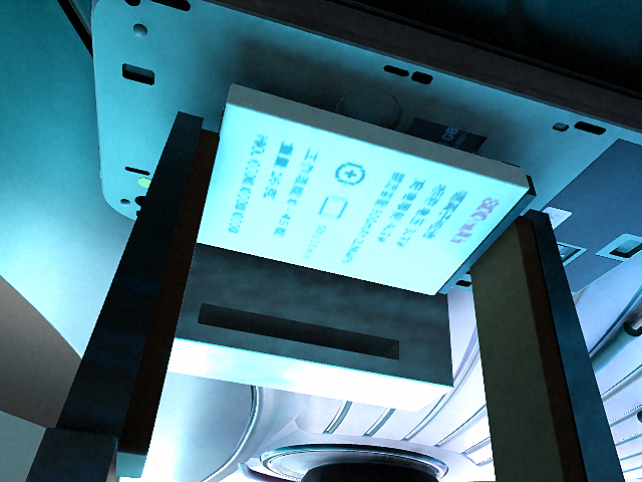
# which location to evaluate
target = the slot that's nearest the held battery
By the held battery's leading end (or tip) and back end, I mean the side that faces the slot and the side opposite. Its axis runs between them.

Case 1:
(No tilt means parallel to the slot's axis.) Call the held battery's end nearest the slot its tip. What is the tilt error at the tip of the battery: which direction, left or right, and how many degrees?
Left, 2°

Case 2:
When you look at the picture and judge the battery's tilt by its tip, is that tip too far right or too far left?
The tip is too far left.

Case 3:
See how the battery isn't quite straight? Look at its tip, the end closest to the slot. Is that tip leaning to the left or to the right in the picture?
Left

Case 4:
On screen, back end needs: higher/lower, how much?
Lower, 6°

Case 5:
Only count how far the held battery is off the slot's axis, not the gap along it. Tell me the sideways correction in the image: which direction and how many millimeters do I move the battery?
Right, 5 mm

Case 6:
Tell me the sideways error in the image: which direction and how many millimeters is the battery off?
Left, 5 mm

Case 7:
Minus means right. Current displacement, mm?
5 mm
